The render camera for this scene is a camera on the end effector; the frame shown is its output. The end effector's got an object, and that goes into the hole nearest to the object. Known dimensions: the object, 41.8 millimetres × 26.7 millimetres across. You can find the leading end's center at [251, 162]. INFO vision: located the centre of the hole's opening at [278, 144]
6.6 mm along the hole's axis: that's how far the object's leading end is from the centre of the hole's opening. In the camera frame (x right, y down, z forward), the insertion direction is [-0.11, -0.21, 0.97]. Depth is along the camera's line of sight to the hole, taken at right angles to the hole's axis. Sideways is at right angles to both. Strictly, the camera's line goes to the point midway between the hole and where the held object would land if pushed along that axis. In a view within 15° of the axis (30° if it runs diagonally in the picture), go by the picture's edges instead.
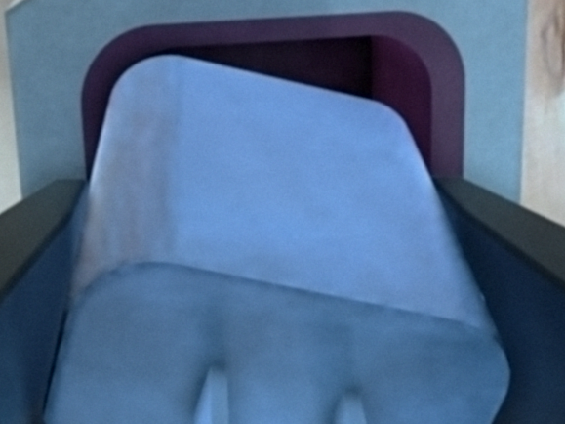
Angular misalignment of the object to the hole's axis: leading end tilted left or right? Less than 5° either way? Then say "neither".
Right

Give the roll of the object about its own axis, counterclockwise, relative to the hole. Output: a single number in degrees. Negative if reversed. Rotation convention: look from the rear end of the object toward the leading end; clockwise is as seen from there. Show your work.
Across its leading end, its midline runs from [102, 130] to [394, 193]
Matched to the hole, that would run from [99, 167] to [403, 157]
So it's rolled about 16° clockwise
Answer: -16

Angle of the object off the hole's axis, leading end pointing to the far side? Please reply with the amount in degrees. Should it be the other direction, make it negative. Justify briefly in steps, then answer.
Leading end at [251, 162]
30 mm back along its center line: [266, 310]
If it were straight, that would be at [291, 260]
The difference has a component of 38.7 px to the far side
At about 8.64 px/mm, that's 38.7 / 8.64 = 4.5 mm
Its rear end leans asin(4.5 / 30) = 9° that way, so its leading end points to the near side
Answer: -9

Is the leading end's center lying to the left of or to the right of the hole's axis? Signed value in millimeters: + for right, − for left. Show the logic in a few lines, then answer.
Leading end at [251, 162], hole at [278, 144]
Gap along the axis ≈ 6.6 mm
Pushed straight in, it lands at [245, 147]
Its miss has a component of 31.0 px left
Scale that way ≈ 6.89 px/mm
Offset = 31.0 / 6.89 = 4.5 mm
Answer: -4.5

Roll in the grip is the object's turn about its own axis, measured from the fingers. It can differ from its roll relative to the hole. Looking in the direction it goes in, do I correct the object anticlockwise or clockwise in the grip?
anticlockwise
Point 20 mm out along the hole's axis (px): [305, 196]
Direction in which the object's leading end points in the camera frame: [-0.03, -0.40, 0.91]
